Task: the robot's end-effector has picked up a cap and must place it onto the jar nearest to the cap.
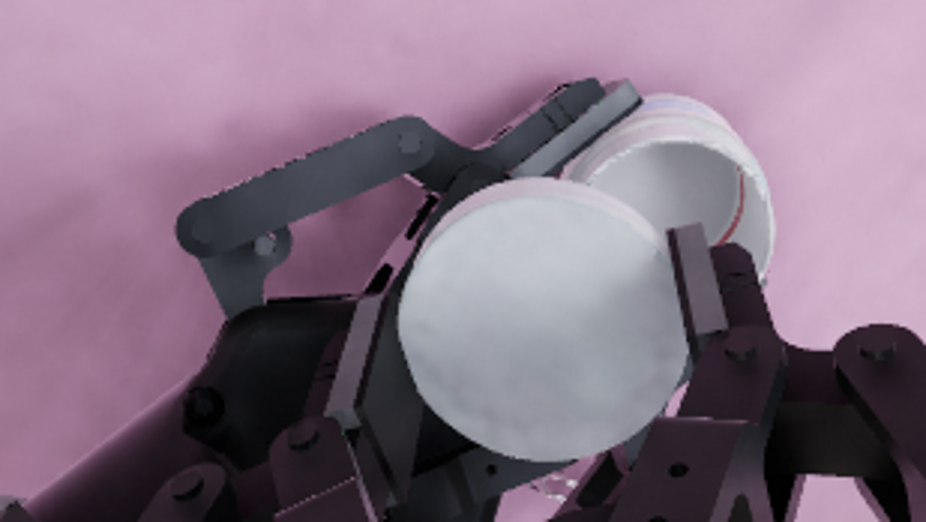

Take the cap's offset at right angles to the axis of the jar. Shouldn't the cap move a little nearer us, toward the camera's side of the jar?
Yes

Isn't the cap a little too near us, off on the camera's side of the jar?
No

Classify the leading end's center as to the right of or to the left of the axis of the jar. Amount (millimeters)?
Left, 27 mm

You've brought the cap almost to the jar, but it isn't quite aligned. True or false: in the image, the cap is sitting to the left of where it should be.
True

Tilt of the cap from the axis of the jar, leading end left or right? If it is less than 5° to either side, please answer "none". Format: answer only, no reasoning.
none
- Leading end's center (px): (545, 307)
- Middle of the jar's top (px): (668, 238)
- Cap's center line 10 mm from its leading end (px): (541, 329)
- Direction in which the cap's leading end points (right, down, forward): [0.09, -0.35, 0.93]
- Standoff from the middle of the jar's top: 27 mm
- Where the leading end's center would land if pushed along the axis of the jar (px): (547, 266)
